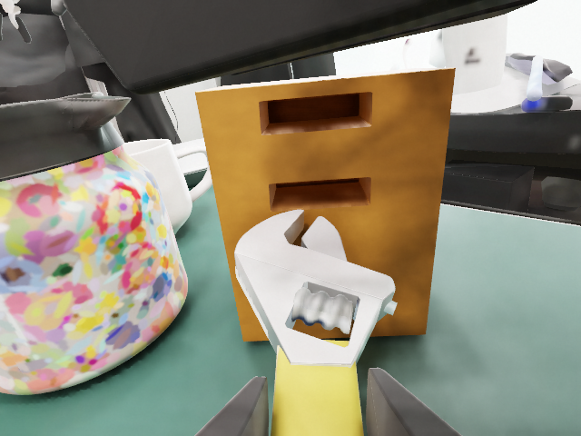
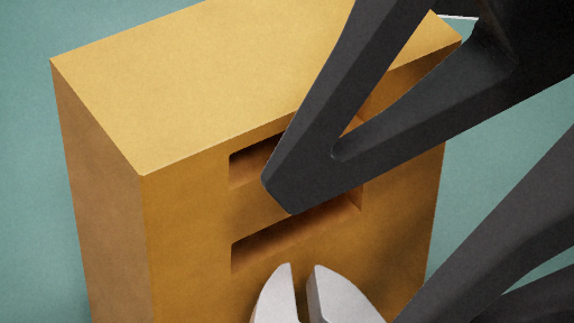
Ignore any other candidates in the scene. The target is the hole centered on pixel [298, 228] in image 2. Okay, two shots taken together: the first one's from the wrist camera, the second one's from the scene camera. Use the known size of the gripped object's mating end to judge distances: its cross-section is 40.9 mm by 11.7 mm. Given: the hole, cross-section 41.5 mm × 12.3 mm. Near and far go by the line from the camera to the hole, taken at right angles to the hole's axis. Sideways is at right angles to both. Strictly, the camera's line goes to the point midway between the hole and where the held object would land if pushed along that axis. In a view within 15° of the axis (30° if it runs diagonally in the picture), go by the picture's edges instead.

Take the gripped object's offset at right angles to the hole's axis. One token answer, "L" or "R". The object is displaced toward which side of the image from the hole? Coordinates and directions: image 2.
L

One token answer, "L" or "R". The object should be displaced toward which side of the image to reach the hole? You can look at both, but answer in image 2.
R

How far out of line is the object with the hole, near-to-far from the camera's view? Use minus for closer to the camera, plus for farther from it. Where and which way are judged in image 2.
+2.8 mm

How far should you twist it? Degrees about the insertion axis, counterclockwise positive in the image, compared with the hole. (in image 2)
+6

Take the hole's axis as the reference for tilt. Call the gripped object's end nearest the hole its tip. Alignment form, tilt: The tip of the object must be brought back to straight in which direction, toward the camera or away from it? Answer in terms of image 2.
The tip must be brought back 11° away from the camera.

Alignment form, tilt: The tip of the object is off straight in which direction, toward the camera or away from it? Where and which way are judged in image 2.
The tip is off straight by 11° toward the camera.

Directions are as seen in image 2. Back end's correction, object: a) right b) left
a
